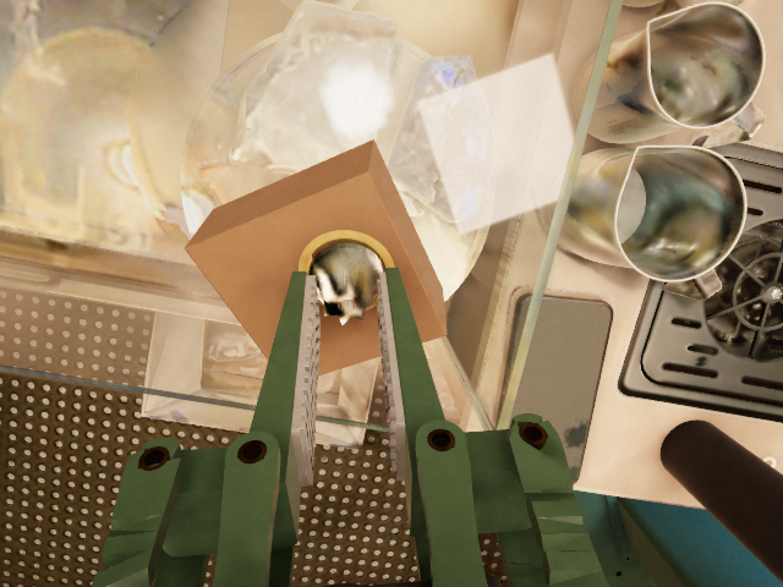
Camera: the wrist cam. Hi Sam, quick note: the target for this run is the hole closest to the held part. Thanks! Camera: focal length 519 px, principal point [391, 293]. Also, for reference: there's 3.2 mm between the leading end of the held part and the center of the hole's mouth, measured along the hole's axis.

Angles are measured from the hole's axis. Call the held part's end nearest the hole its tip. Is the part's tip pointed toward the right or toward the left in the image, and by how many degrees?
Toward the left, 7.2°
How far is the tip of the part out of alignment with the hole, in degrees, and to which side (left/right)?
7.2 degrees, left
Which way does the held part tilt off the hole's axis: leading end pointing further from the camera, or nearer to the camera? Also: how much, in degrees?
3.2° nearer
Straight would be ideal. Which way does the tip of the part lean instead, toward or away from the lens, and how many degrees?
Toward the lens, 3.2°
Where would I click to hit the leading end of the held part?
[346, 274]
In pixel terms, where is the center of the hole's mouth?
[346, 273]
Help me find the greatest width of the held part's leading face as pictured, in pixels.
74
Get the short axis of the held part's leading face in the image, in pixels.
59
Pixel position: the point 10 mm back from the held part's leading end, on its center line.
[346, 291]
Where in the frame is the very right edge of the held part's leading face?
[382, 278]
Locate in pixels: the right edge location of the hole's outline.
[385, 280]
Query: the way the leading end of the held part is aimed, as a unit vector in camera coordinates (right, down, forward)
[-0.08, -0.62, 0.78]
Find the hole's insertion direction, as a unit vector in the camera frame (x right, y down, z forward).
[0.03, -0.56, 0.83]
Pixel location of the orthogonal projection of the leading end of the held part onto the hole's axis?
[346, 278]
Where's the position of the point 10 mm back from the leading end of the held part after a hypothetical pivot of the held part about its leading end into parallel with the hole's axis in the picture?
[343, 289]
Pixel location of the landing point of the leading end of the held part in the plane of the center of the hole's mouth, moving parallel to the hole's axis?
[347, 269]
